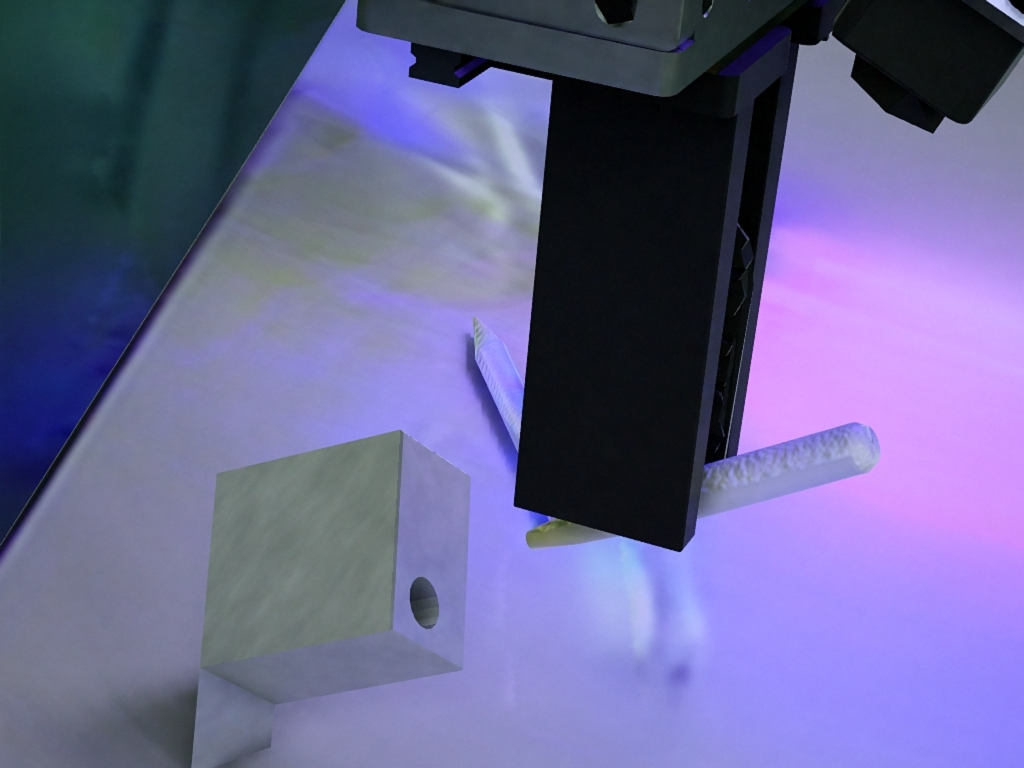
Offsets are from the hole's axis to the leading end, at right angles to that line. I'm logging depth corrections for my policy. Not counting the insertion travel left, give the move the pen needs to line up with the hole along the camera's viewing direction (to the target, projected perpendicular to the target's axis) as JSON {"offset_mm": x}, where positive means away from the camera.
{"offset_mm": 2.7}
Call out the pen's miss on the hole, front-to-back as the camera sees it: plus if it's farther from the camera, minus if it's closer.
-2.7 mm
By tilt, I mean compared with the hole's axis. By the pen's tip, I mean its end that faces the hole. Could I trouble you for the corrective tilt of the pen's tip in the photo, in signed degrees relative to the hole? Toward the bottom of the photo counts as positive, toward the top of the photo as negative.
-3°
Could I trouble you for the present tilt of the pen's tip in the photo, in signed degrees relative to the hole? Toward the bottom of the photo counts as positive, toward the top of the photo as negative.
+3°
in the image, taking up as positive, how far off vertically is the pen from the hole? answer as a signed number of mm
+6.7 mm
